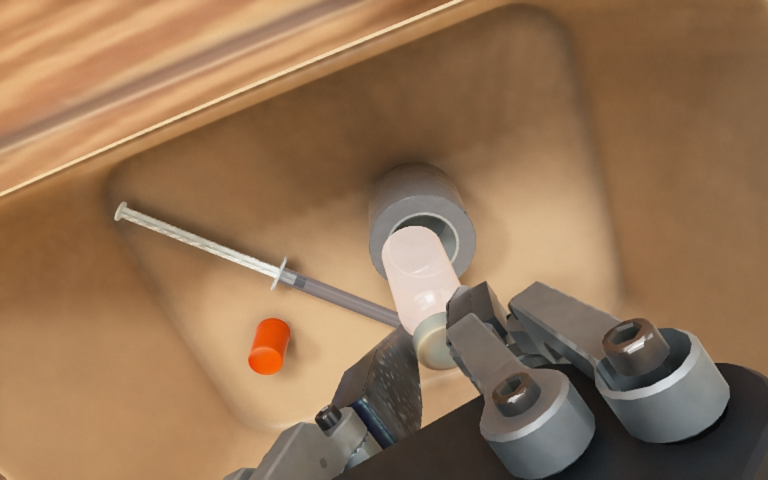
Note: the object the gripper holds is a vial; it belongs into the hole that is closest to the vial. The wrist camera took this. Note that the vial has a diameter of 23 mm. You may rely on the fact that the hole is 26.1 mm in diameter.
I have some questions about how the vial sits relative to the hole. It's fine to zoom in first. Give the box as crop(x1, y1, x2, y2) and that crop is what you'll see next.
crop(310, 170, 560, 420)
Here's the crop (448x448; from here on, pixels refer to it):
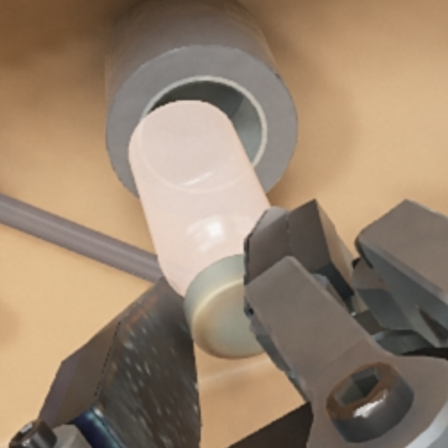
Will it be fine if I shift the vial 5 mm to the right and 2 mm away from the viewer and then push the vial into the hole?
No. Swing the vial's back end 7° to the left and 11° toward the viewer, pivoting on its leading end. Then make that move, and push it straight in.
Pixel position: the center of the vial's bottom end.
(180, 142)
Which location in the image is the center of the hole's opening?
(202, 136)
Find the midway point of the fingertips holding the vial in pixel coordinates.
(227, 257)
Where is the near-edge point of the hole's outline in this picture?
(191, 81)
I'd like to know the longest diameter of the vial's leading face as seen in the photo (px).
108 px
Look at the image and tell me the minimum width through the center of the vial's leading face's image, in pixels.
84 px
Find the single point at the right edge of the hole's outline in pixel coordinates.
(261, 124)
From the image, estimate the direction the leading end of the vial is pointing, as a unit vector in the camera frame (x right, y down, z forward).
[-0.18, -0.57, 0.80]
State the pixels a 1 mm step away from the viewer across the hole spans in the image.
4.1
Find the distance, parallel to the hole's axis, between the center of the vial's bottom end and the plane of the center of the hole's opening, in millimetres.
4 mm
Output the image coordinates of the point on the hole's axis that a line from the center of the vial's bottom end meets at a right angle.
(203, 144)
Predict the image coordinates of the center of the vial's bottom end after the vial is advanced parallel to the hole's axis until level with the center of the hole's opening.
(178, 134)
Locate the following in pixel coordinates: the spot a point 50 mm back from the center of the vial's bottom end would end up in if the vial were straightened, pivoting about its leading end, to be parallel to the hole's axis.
(203, 277)
